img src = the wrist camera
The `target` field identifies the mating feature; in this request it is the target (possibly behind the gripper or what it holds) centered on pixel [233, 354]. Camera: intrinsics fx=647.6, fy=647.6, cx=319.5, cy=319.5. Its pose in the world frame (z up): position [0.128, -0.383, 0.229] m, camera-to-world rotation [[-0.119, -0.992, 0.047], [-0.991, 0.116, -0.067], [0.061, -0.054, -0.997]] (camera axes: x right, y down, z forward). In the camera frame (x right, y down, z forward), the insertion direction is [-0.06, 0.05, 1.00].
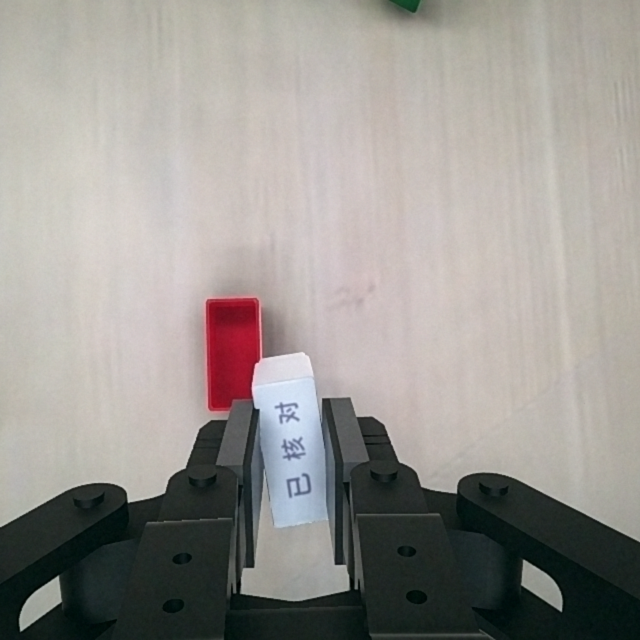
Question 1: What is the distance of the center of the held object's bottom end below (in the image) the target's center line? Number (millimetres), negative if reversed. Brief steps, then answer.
Leading end at [290, 407], target at [233, 354]
Gap along the axis ≈ 3.9 mm
Pushed straight in, it lands at [289, 406]
Its miss has a component of 52.6 px toward the bottom of the picture
Scale that way ≈ 3.04 px/mm
Offset = 52.6 / 3.04 = 17.3 mm
Answer: +17.3
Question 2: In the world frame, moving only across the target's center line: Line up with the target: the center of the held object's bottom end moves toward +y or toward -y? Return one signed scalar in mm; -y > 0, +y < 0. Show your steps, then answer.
Move to the right ≈ -18.6 mm, along [-0.12, -0.99, 0.00]
Move toward the bottom of the picture ≈ -17.3 mm, along [-0.99, 0.12, 0.00]
y: -18.6 × -0.99 + -17.3 × 0.12 = 16.3 mm
Answer: -16.3
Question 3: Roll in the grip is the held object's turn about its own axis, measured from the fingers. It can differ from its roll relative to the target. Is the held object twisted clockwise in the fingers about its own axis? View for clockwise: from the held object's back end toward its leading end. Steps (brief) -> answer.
Across its leading end, its midline runs from [267, 411] to [312, 403]
Square in the fingers, that would run from [266, 408] to [313, 407]
So it's rolled about 8° anticlockwise
Answer: no
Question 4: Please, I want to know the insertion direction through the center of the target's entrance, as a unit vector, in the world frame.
[0.00, 0.00, -1.00]
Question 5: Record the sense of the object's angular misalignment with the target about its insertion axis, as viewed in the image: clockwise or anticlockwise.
anticlockwise
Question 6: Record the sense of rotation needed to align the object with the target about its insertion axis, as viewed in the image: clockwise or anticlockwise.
clockwise
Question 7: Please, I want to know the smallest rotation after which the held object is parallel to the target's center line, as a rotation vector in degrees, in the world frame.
[1, 5, 0]
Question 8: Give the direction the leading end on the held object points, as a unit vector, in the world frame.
[0.09, -0.01, -1.00]
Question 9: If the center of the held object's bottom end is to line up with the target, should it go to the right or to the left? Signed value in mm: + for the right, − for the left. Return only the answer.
-18.6
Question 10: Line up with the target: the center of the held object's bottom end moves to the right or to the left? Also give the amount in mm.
left, 18.6 mm
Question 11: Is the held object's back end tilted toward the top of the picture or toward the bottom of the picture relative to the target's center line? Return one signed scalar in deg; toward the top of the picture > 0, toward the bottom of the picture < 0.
-5
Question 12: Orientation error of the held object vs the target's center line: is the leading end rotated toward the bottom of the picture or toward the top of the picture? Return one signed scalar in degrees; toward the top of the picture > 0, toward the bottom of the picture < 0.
+5
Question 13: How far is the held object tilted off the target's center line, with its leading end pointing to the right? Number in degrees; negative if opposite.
0
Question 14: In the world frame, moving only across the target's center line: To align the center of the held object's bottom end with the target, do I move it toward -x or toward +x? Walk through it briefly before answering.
Move to the right ≈ -18.6 mm, along [-0.12, -0.99, 0.00]
Move toward the bottom of the picture ≈ -17.3 mm, along [-0.99, 0.12, 0.00]
x: -18.6 × -0.12 + -17.3 × -0.99 = 19.4 mm
Answer: +x
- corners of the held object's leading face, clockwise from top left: [258, 359], [304, 351], [320, 455], [275, 463]
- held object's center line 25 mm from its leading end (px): [291, 422]
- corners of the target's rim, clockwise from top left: [208, 301], [255, 300], [258, 406], [210, 408]
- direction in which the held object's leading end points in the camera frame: [-0.06, -0.03, 1.00]
